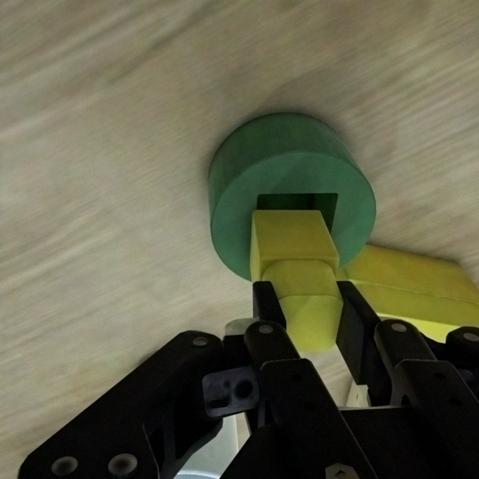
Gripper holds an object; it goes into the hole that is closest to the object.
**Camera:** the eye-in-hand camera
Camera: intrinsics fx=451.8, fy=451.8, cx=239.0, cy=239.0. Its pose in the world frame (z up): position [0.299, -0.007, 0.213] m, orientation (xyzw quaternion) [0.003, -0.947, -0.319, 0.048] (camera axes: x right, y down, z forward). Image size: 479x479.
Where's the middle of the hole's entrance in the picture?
[294, 227]
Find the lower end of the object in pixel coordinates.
[283, 238]
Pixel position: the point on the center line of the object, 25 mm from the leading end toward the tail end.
[291, 270]
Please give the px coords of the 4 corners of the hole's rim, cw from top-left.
[257, 194], [338, 192], [326, 256], [253, 258]
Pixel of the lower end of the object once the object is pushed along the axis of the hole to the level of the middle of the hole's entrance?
[282, 235]
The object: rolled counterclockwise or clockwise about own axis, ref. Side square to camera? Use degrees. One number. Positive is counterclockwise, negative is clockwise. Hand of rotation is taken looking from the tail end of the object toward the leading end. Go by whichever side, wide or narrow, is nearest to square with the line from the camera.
-17
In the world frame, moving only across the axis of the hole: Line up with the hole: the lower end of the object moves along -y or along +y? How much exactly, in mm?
4.6 mm -y
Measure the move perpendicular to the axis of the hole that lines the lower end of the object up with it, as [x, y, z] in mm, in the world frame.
[-4.8, -4.6, 0.0]
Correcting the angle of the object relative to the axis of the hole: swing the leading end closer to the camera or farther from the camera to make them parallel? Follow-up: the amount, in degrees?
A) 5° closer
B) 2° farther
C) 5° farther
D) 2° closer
A
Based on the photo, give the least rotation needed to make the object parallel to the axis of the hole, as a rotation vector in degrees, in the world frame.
[-5, -2, 0]
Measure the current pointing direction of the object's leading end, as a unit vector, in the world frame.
[-0.04, 0.09, -1.00]
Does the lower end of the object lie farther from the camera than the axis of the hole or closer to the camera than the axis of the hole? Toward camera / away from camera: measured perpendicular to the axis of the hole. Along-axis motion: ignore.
farther
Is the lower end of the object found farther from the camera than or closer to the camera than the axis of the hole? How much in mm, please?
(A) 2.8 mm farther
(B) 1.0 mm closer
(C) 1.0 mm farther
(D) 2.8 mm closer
A
